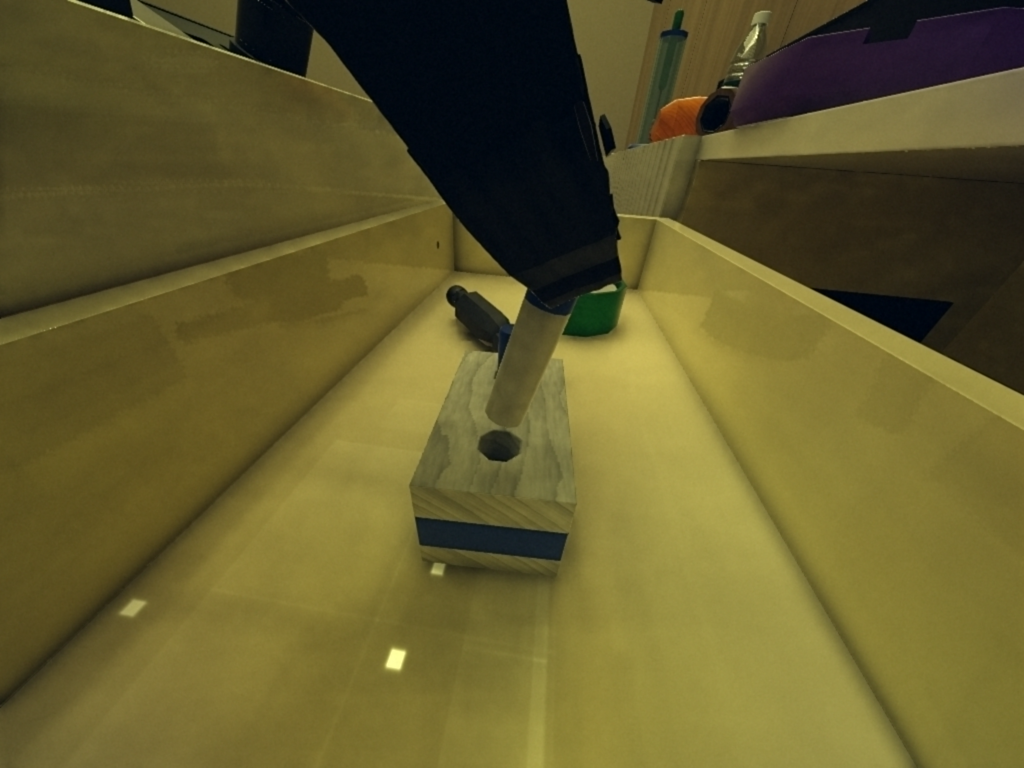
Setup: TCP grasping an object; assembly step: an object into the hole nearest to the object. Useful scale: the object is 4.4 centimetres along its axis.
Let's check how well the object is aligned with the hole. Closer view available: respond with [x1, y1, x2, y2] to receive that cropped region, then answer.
[390, 250, 670, 530]
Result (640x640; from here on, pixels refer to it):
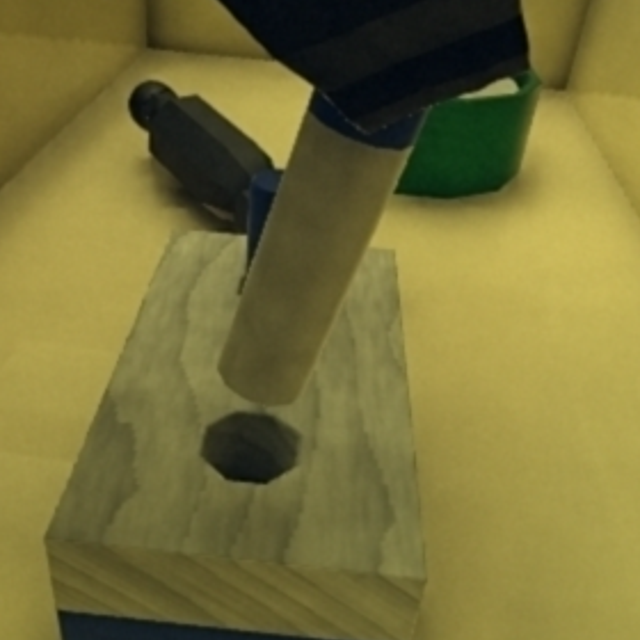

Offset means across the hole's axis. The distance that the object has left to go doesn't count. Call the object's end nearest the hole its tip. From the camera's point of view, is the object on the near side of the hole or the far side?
The near side.
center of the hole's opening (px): (251, 444)
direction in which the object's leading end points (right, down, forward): [-0.30, 0.79, 0.54]
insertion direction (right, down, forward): [-0.06, 0.83, 0.56]
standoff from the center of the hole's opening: 12 mm
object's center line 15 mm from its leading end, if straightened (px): (268, 241)
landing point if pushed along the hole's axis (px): (255, 461)
